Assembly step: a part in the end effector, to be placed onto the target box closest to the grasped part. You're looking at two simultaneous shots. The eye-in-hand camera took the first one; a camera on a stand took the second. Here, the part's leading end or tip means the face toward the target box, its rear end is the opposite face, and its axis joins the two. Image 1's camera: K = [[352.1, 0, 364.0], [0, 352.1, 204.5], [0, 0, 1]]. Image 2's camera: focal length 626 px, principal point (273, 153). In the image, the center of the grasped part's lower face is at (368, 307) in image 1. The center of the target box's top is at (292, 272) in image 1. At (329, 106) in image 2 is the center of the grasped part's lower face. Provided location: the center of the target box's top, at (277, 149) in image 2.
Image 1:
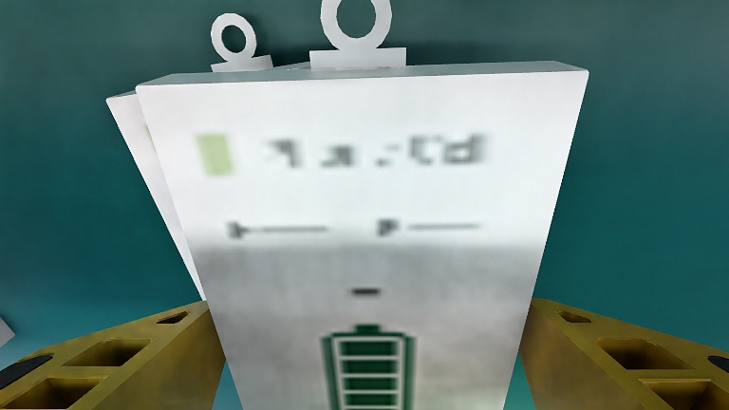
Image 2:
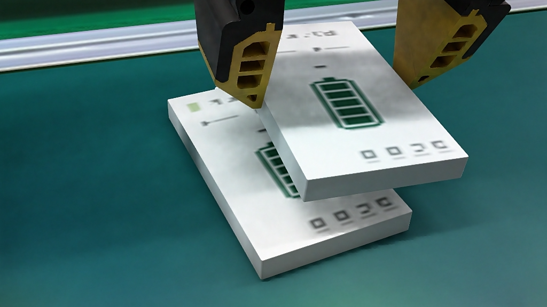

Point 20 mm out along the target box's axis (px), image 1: (275, 314)
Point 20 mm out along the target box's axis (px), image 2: (279, 118)
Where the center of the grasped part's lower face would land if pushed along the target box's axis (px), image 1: (373, 265)

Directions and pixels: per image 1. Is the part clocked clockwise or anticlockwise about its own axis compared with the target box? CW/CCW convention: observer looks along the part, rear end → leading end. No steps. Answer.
Clockwise

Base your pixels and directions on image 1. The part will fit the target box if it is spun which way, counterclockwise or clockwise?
counterclockwise
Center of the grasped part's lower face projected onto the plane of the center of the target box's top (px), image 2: (326, 136)

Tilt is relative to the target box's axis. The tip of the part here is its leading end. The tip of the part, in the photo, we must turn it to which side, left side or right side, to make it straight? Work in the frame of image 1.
right

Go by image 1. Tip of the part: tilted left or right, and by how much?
Left by 3°
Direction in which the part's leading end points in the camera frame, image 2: [-0.10, 0.78, 0.62]
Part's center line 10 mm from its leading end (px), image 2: (332, 90)

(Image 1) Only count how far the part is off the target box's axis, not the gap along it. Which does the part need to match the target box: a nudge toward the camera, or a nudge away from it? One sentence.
It needs a nudge away from the camera.

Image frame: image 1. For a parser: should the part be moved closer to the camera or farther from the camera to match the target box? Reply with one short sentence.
It should be moved farther from the camera.

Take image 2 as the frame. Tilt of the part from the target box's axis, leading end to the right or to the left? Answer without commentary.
Left

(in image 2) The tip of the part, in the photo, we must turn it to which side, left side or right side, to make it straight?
right
